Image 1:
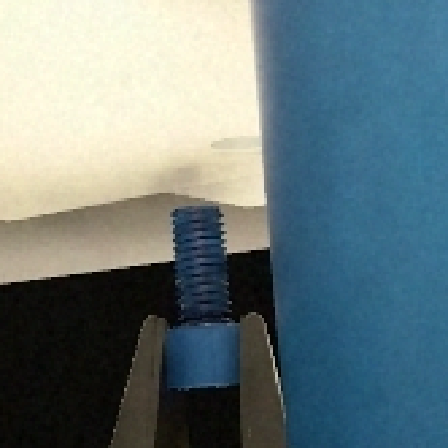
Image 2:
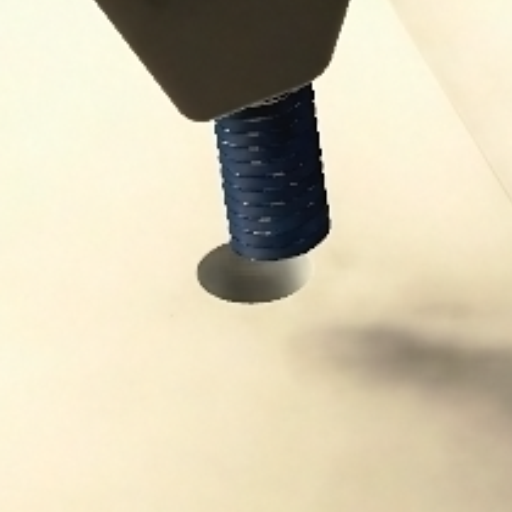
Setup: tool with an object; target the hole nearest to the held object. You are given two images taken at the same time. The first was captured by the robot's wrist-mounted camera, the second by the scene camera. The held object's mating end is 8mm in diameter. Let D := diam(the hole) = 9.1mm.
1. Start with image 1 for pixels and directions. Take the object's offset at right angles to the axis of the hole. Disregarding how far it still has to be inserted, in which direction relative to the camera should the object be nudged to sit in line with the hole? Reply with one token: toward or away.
toward

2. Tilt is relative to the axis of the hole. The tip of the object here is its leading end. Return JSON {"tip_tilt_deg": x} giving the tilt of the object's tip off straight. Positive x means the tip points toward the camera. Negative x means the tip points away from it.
{"tip_tilt_deg": -4}

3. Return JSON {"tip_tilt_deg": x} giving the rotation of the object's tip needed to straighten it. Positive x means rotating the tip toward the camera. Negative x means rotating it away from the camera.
{"tip_tilt_deg": 4}

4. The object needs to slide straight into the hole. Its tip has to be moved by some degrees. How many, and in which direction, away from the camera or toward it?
4 degrees, toward the camera.

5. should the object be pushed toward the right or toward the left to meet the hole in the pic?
toward the right

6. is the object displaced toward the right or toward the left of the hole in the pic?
toward the left

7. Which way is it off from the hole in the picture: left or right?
Left
